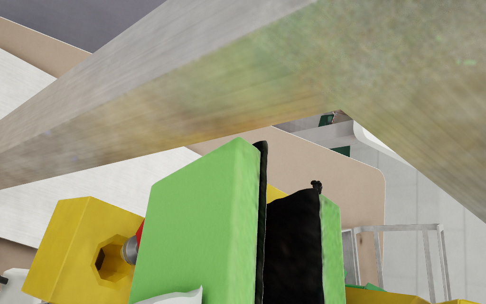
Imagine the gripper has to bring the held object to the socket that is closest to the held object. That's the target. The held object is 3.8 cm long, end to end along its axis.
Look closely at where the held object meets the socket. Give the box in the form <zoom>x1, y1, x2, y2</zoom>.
<zoom>40, 174, 170, 304</zoom>
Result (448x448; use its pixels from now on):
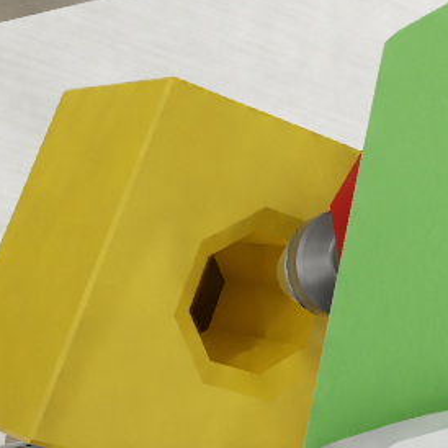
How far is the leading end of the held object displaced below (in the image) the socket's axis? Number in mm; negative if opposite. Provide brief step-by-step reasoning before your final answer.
Leading end at (299, 271), socket at (267, 303)
Gap along the axis ≈ 0.8 mm
Pushed straight in, it lands at (294, 271)
Its miss has a component of 35.1 px up in the image
Scale that way ≈ 15.14 px/mm
Offset = 35.1 / 15.14 = 2.3 mm
=> -2.3
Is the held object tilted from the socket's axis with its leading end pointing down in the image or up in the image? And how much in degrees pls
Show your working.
Leading end at (299, 271)
10 mm back along its center line: (381, 253)
If it were straight, that would be at (371, 279)
The difference has a component of 27.0 px up in the image
At about 16.11 px/mm, that's 27.0 / 16.11 = 1.7 mm
Its tail end leans asin(1.7 / 10) = 10° that way, so its leading end points down in the image
=> down, 10 degrees
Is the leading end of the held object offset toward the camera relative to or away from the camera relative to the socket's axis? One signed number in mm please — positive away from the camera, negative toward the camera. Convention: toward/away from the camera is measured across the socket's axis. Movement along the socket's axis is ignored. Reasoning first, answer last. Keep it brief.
Leading end at (299, 271), socket at (267, 303)
Gap along the axis ≈ 0.8 mm
Pushed straight in, it lands at (294, 271)
Its miss has a component of 20.5 px away from the camera
Scale that way ≈ 13.48 px/mm
Offset = 20.5 / 13.48 = 1.5 mm
=> 1.5
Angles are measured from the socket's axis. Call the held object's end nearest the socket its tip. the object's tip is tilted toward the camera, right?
yes
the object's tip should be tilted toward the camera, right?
no
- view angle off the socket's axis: 26 degrees
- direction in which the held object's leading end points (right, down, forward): [-0.70, 0.27, 0.66]
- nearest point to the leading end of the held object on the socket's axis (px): (272, 304)
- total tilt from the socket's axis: 10 degrees
